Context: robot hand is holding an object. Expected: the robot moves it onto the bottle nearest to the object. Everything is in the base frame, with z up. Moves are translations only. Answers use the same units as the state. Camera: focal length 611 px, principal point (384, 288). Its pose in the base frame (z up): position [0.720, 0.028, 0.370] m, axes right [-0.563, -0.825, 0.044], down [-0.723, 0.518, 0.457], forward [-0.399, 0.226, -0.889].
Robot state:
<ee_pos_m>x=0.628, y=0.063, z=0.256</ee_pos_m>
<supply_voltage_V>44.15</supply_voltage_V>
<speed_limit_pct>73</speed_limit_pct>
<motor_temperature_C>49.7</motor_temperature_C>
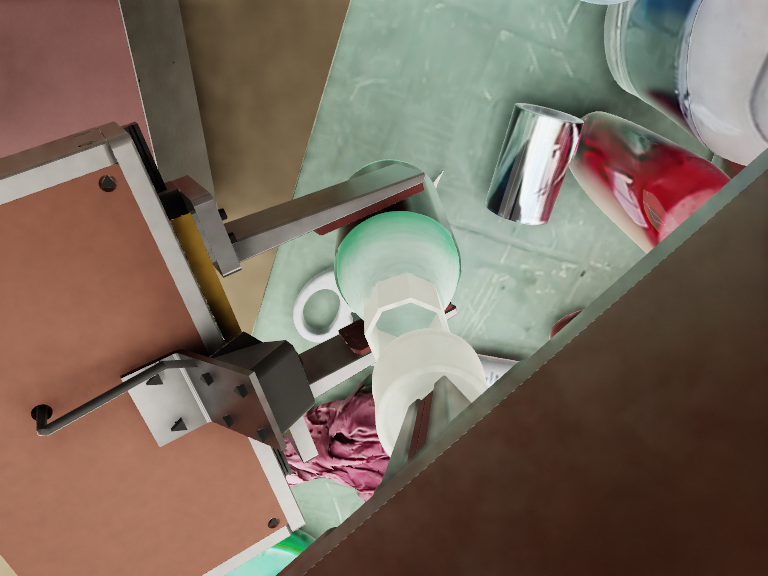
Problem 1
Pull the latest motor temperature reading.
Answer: 49.7 C
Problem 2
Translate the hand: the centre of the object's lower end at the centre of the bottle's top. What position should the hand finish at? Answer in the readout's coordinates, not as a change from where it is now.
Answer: x=0.634, y=0.064, z=0.240
